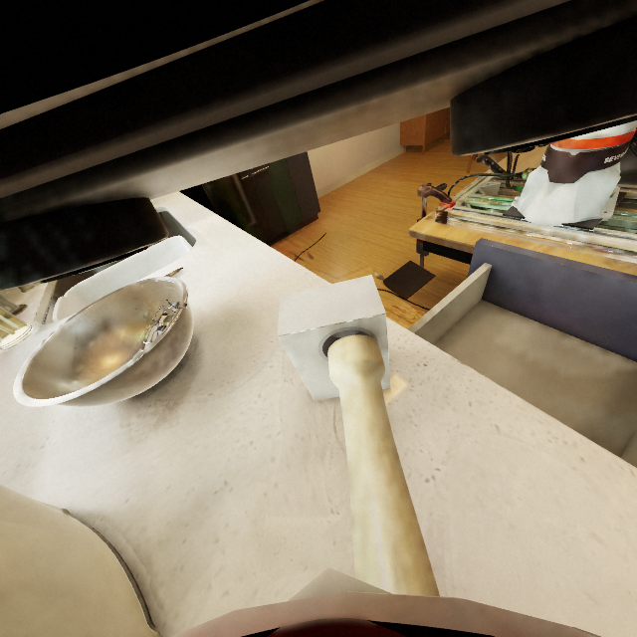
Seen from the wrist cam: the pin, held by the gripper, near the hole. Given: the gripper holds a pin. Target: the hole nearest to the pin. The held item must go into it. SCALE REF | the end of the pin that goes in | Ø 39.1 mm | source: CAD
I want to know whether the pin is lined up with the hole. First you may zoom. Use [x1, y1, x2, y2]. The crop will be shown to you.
[200, 267, 570, 637]
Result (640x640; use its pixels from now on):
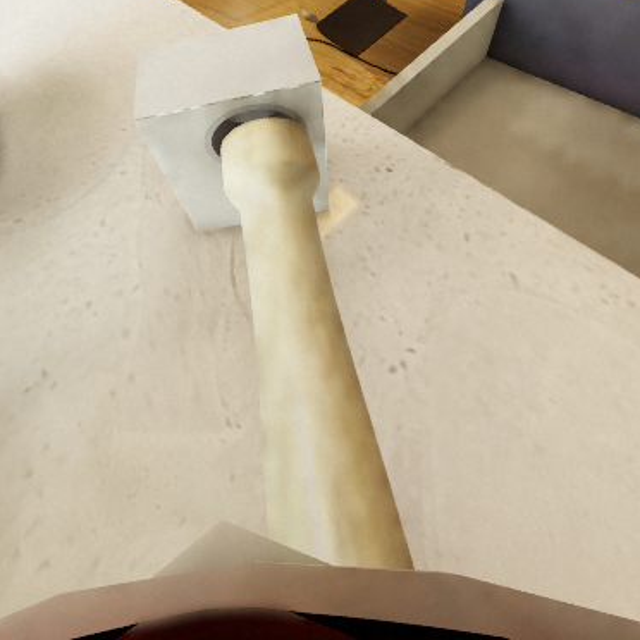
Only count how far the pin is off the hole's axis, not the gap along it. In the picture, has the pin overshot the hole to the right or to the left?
It has overshot to the right.
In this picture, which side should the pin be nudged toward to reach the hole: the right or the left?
It should be nudged toward the left.
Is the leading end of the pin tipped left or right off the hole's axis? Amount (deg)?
right, 1°
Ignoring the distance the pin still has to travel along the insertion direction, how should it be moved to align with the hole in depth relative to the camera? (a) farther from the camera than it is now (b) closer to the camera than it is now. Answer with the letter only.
a
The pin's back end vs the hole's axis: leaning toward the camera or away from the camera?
away
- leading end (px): [264, 141]
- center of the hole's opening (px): [255, 139]
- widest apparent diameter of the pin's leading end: 87 px
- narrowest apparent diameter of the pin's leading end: 47 px
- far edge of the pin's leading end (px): [268, 163]
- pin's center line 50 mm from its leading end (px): [286, 258]
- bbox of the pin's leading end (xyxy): [221, 115, 308, 163]
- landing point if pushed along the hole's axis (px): [263, 134]
